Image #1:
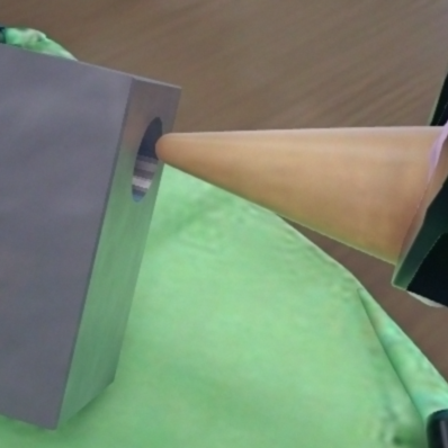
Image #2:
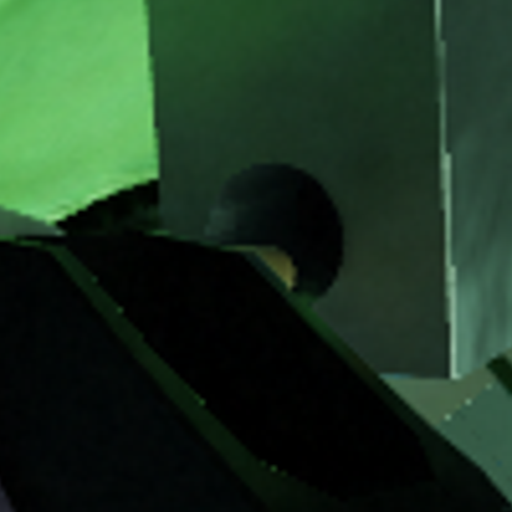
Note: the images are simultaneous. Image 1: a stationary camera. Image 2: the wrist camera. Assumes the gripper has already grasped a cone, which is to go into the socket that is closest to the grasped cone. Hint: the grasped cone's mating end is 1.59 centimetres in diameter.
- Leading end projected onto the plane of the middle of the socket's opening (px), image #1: (149, 144)
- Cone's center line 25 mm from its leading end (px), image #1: (274, 170)
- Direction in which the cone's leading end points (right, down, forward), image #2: [0.51, -0.23, 0.83]
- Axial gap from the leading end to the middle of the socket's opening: 1 mm
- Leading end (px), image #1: (156, 146)
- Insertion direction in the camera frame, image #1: [-0.96, -0.26, 0.11]
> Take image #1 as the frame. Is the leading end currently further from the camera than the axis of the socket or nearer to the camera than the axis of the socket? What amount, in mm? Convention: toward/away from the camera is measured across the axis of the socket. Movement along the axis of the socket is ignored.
2 mm nearer
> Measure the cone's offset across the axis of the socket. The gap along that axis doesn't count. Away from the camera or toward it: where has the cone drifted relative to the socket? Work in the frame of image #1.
Toward it
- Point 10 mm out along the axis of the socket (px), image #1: (193, 172)
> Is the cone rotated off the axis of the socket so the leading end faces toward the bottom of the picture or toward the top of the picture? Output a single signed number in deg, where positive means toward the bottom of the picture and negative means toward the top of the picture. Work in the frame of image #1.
3
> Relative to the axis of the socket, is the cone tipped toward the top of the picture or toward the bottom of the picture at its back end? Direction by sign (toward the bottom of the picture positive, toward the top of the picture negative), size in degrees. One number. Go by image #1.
-3
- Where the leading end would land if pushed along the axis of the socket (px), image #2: (284, 266)
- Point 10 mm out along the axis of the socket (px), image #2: (231, 251)
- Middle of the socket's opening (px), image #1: (147, 160)
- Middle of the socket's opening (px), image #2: (273, 238)
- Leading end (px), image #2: (278, 268)
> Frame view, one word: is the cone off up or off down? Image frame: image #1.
up
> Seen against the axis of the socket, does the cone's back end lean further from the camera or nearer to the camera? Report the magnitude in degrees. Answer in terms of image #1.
1° nearer
